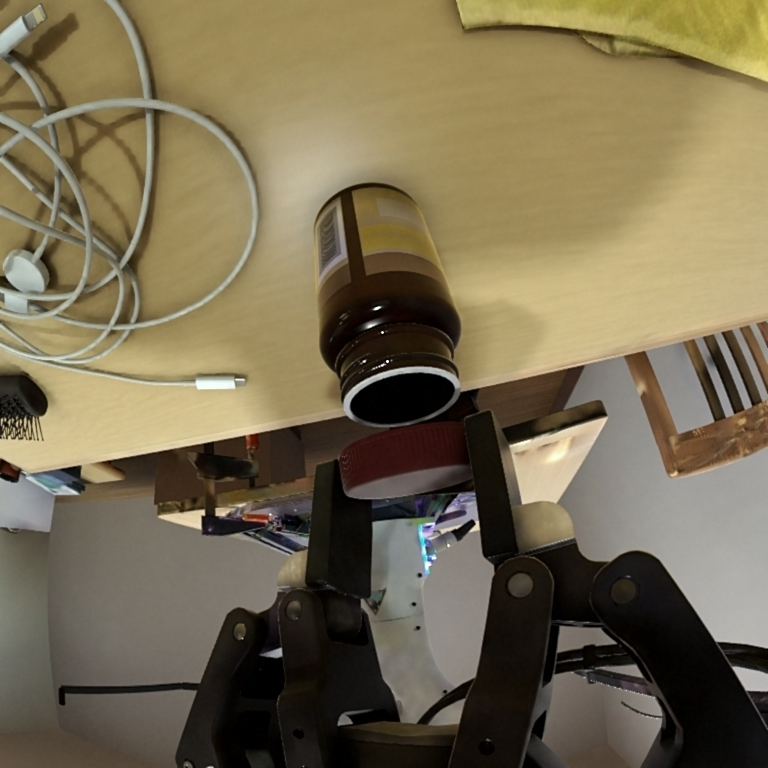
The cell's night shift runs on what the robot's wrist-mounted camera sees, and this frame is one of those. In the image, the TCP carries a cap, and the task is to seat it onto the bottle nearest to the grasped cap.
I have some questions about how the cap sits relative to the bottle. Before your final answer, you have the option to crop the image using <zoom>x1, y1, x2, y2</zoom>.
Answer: <zoom>240, 290, 500, 550</zoom>
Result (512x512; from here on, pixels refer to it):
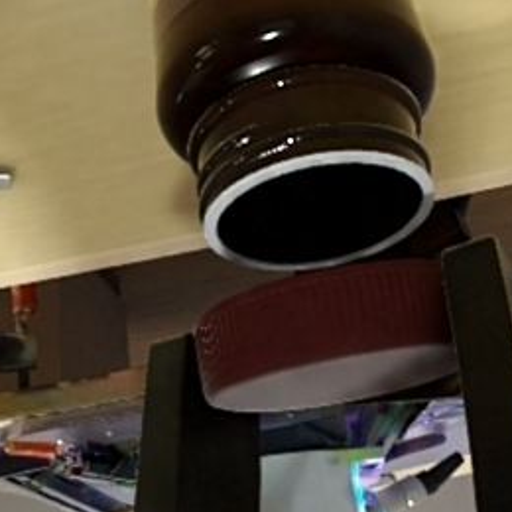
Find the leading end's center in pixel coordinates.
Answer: (335, 310)
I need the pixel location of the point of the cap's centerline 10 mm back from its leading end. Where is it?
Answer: (347, 377)
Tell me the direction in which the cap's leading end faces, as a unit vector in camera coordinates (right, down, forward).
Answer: [-0.16, -0.90, 0.42]
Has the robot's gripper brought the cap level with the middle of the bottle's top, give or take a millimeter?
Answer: No
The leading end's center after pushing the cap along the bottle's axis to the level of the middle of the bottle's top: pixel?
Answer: (319, 227)
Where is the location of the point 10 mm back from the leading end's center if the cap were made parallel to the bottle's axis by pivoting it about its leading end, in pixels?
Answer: (347, 375)
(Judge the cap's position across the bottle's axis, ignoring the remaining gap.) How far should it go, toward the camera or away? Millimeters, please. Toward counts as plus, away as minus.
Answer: +2.3 mm
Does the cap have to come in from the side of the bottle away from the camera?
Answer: Yes
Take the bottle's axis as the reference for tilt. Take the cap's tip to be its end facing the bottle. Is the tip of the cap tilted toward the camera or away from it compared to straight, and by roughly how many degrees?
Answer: Toward the camera, 5.5°
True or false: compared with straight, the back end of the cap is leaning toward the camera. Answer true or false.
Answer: false
